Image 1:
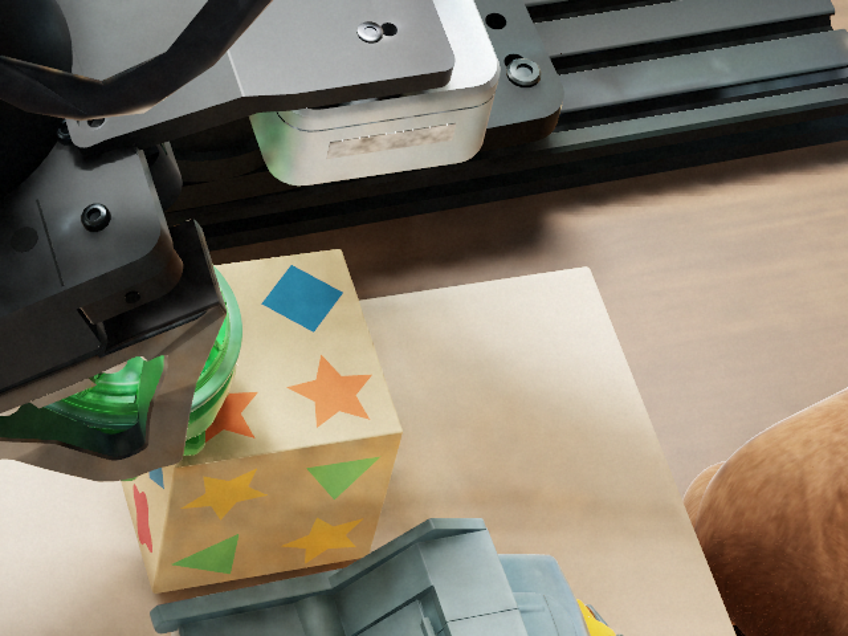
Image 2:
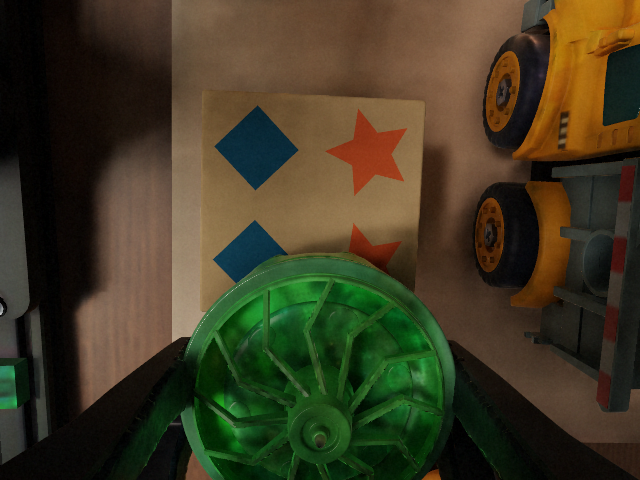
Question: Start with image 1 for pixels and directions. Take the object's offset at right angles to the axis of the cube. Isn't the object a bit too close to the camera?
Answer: Yes
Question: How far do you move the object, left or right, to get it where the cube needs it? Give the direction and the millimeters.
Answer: 30.0 mm right
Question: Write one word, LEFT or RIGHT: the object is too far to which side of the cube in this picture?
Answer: LEFT
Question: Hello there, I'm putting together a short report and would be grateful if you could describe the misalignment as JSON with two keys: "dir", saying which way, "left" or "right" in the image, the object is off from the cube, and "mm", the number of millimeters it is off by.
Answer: {"dir": "left", "mm": 30.0}
